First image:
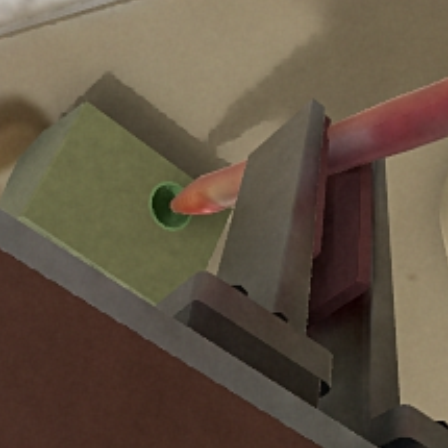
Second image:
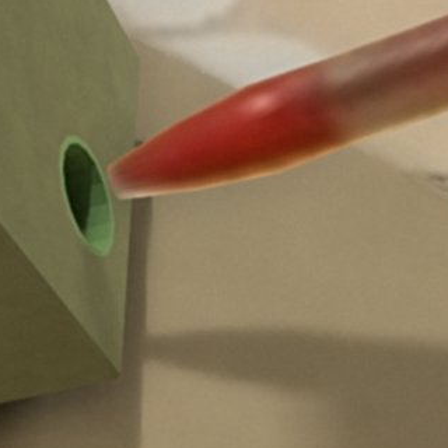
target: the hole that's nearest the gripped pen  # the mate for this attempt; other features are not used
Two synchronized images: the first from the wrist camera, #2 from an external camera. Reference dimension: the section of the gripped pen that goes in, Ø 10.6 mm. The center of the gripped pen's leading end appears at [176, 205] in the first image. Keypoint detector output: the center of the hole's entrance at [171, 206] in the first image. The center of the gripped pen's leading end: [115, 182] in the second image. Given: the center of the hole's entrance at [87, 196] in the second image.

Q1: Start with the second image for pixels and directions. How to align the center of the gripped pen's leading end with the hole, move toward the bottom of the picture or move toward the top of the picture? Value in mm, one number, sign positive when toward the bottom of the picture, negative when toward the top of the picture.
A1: 0.8
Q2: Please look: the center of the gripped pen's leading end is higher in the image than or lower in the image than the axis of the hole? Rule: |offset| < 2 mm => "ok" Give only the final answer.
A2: ok
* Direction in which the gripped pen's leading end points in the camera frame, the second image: [-0.92, 0.25, 0.31]
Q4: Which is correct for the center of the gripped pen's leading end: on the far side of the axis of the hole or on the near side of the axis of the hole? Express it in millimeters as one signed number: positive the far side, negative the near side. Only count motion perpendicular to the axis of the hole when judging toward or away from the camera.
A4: -0.7
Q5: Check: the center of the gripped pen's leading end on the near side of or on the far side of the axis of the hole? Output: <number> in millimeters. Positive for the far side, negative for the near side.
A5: -0.7
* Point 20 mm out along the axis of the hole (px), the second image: [240, 158]
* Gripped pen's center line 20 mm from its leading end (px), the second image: [266, 128]
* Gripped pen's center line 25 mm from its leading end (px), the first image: [217, 190]
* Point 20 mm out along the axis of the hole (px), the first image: [207, 190]
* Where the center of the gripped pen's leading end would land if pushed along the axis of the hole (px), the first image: [169, 208]
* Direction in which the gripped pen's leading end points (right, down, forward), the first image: [-0.44, 0.15, 0.89]
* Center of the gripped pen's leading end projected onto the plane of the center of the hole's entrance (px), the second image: [84, 190]
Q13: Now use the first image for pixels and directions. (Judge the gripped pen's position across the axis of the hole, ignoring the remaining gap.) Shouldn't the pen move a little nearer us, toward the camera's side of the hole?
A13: No
